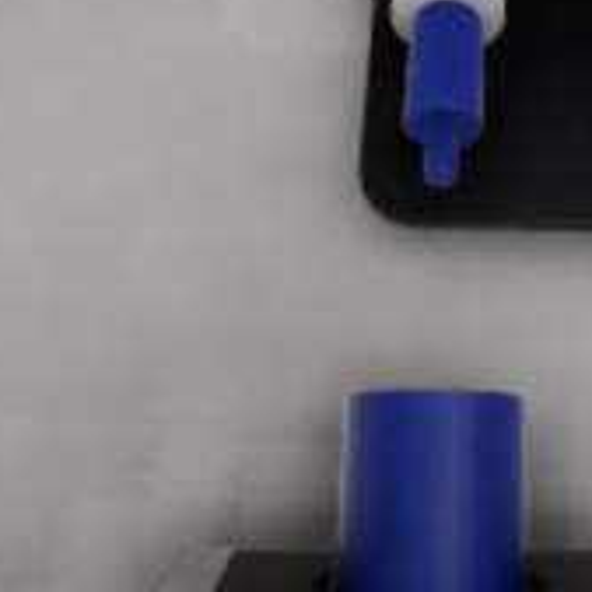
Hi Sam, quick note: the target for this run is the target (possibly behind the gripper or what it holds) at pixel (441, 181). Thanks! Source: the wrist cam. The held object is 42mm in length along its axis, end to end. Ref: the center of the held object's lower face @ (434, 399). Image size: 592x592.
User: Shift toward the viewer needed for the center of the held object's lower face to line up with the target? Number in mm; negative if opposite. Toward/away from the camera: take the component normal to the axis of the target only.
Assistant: -2.0
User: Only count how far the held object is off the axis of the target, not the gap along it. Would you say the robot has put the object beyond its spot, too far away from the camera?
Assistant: No
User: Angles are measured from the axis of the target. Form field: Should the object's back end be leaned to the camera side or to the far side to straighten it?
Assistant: The back end should be leaned 10° to the camera side.
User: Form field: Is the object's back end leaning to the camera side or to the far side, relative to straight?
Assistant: The back end leans 10° to the far side.
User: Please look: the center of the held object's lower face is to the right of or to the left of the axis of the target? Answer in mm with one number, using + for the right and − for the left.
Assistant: -0.1
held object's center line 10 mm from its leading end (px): (433, 509)
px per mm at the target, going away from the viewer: 3.8
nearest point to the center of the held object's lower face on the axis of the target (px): (436, 404)
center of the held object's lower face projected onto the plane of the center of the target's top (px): (440, 173)
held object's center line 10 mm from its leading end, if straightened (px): (432, 508)
